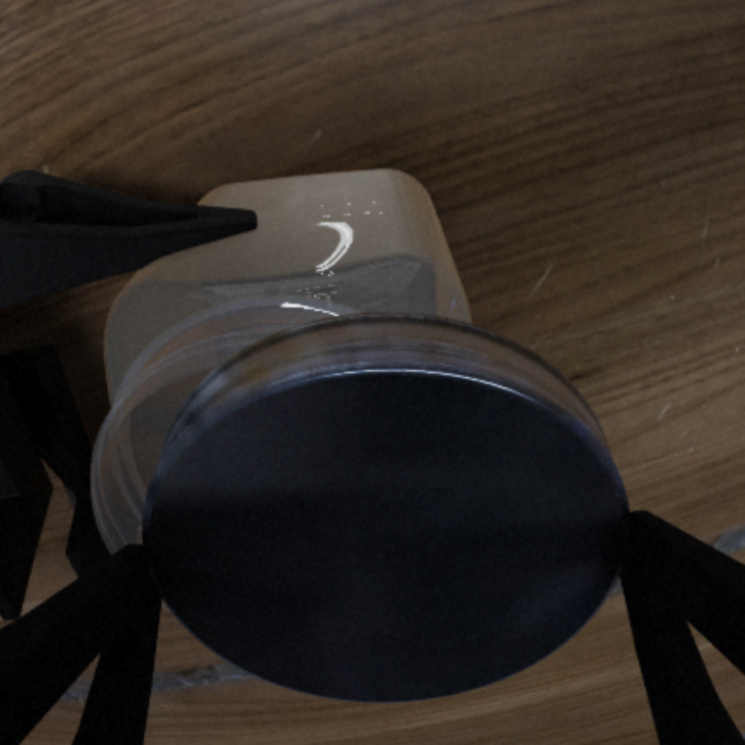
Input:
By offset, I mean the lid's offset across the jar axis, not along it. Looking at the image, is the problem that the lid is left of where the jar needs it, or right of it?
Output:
It's right of it.

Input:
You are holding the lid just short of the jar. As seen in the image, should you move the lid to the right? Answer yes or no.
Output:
No

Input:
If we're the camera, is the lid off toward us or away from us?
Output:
toward us

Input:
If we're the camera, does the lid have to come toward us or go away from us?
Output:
away from us
